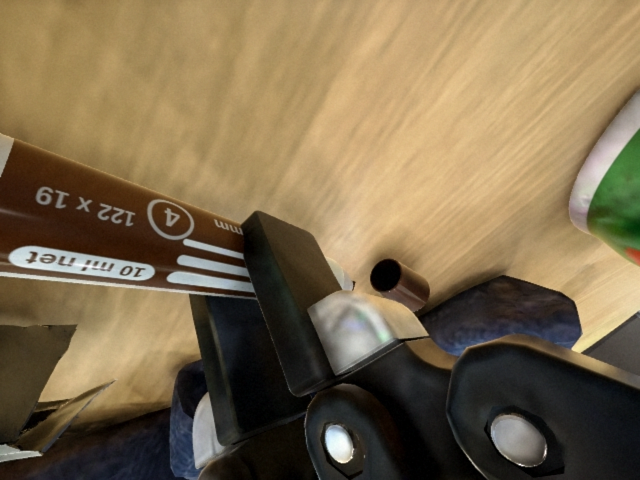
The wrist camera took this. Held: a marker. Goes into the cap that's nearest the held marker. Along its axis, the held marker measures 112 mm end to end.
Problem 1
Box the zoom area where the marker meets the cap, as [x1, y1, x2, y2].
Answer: [310, 230, 440, 360]
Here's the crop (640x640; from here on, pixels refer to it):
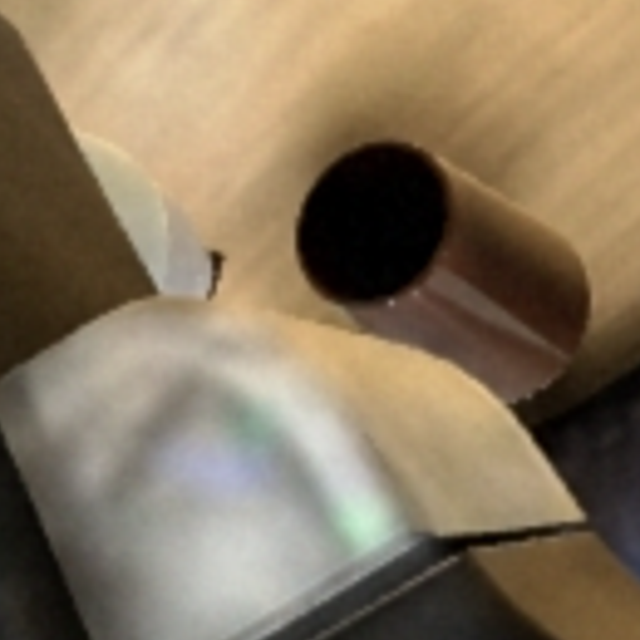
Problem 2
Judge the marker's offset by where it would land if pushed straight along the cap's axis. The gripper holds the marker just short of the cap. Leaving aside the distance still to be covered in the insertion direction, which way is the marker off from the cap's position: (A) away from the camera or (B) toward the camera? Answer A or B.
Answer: A
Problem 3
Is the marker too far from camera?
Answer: Yes
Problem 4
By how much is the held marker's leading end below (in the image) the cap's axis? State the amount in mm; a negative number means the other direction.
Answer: +10.7
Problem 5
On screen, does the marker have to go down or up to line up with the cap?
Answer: Up
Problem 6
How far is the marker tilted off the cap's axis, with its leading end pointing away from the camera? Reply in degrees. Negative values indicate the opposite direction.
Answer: +12
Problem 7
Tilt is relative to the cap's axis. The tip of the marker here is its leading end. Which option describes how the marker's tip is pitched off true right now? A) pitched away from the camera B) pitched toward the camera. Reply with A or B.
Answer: A
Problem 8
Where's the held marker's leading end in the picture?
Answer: (217, 277)
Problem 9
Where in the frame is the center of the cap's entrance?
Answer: (370, 222)
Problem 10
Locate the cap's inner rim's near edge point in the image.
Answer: (433, 257)
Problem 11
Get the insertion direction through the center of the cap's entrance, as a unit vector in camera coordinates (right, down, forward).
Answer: [0.66, 0.43, 0.62]
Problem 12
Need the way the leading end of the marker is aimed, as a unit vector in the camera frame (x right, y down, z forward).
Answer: [0.58, 0.25, 0.77]
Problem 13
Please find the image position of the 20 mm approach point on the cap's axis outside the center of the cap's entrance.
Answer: (237, 130)
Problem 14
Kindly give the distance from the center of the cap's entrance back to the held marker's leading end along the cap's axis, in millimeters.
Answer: 10.2
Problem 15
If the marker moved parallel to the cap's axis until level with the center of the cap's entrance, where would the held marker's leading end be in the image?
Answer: (285, 315)
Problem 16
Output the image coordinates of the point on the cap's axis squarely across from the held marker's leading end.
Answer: (306, 178)
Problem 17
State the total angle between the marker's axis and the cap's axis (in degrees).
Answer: 14
